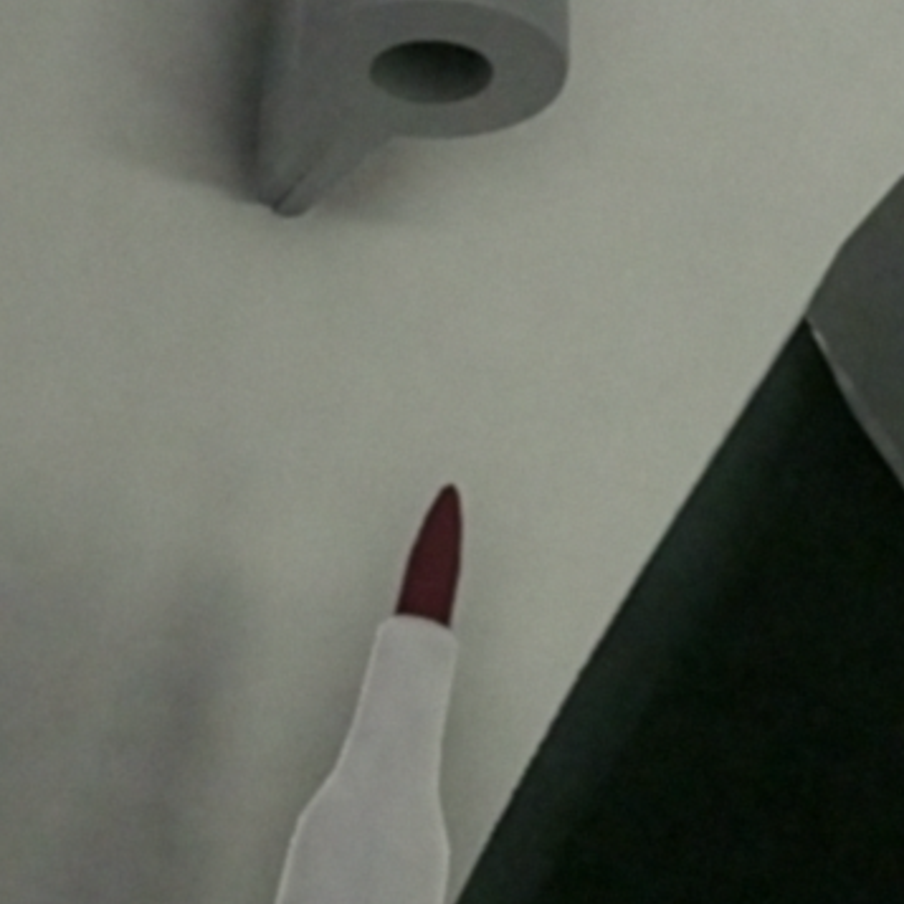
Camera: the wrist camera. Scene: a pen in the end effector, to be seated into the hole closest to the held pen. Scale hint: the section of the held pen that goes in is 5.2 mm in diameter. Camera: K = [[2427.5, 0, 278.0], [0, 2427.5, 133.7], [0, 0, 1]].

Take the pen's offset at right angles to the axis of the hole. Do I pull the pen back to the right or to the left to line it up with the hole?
left
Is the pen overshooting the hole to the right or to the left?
right
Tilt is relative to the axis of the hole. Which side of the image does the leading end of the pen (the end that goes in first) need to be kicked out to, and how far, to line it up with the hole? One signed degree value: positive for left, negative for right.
11°
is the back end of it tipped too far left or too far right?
left
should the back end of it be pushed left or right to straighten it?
right
